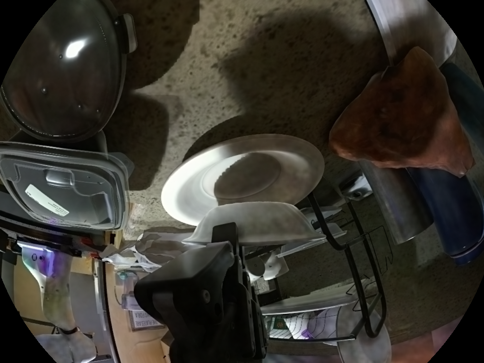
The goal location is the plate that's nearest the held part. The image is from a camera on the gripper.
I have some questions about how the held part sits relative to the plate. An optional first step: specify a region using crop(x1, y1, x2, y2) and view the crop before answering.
crop(90, 30, 360, 300)
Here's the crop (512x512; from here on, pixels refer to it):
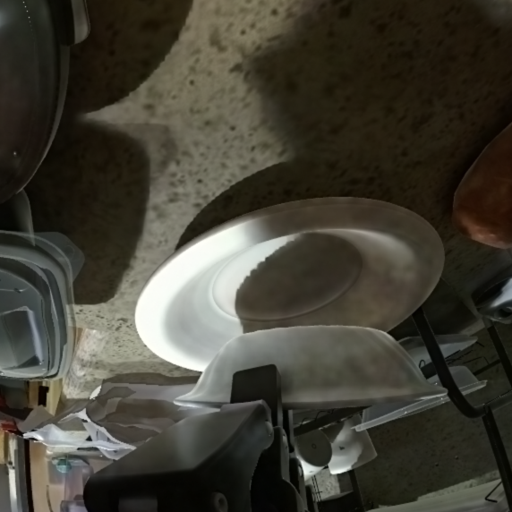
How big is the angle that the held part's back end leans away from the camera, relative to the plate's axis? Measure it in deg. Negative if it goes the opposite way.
+12
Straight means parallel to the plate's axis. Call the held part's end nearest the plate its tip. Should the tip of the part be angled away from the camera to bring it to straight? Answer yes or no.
yes
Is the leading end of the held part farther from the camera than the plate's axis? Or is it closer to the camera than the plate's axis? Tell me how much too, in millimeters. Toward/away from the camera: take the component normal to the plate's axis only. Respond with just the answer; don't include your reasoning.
closer, 2.9 mm
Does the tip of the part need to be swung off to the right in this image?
No.
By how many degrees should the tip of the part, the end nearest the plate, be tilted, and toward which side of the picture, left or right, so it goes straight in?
13° to the left
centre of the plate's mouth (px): (299, 322)
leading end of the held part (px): (308, 339)
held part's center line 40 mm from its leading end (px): (310, 397)
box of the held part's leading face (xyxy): [231, 323, 385, 350]
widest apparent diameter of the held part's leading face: 154 px
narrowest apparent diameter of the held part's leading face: 26 px
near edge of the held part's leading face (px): (300, 324)
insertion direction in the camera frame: [-0.22, -0.83, 0.51]
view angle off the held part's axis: 81°
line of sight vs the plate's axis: 65°
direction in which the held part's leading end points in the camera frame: [-0.02, -0.95, 0.31]
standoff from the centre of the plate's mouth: 16.1 mm
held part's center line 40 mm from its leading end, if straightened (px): (323, 393)
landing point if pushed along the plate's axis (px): (303, 319)
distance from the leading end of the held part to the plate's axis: 4.5 mm
